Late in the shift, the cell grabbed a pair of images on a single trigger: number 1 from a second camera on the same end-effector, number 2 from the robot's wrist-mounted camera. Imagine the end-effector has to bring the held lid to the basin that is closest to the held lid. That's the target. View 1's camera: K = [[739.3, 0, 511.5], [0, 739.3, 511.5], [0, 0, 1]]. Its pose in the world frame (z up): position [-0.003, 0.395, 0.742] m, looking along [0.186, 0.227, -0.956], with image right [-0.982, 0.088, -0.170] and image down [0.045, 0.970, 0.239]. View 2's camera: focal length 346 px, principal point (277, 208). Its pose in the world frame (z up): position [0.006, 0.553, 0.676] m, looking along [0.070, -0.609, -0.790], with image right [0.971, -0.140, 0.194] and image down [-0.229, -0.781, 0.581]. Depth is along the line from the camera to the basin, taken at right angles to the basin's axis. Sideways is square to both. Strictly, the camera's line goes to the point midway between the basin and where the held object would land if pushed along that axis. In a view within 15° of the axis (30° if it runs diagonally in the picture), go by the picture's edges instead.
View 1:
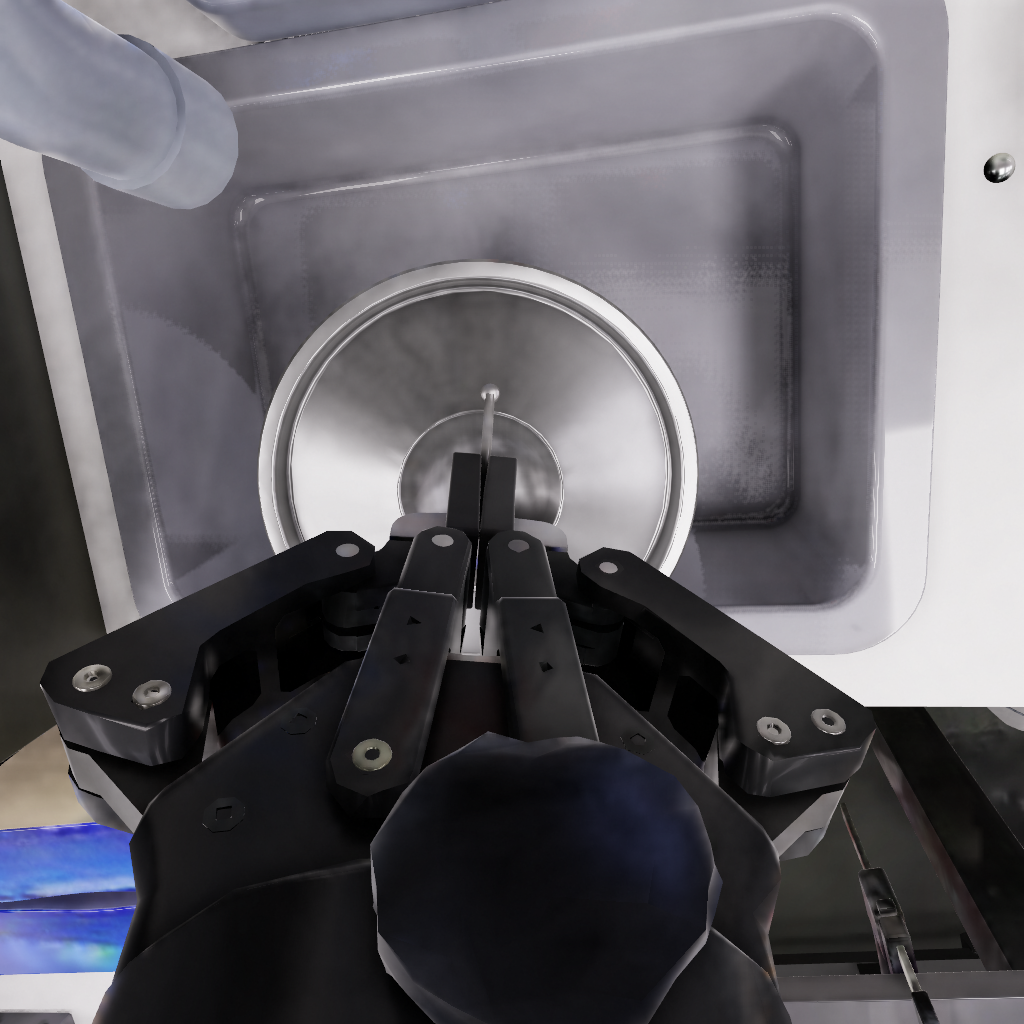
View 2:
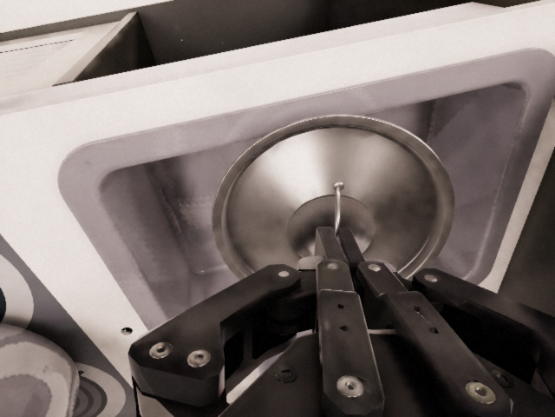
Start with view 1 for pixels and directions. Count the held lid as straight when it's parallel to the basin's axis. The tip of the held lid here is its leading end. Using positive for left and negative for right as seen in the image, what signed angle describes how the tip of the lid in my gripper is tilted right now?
12°
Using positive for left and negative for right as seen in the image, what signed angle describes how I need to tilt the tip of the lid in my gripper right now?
-12°
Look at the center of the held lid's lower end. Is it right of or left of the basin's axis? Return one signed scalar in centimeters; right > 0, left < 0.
0.71
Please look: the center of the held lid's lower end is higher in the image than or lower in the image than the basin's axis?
lower
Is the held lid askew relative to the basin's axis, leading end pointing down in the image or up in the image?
up
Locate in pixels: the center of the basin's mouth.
(469, 364)
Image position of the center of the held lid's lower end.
(480, 483)
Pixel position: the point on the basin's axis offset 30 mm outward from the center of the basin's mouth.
(442, 370)
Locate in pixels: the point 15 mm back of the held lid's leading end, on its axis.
(481, 498)
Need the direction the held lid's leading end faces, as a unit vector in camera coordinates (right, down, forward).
[-0.04, -0.29, 0.96]
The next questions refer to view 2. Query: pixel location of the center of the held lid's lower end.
(329, 221)
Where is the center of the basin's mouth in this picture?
(329, 242)
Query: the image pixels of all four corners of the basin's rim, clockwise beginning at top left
(84, 176), (536, 76), (472, 280), (187, 355)
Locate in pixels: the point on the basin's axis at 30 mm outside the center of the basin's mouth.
(345, 277)
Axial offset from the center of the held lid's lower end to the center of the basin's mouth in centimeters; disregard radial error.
1.79 cm
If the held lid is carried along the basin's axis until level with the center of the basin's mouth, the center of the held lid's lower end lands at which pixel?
(319, 201)
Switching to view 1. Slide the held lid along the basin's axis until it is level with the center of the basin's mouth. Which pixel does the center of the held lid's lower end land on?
(493, 471)
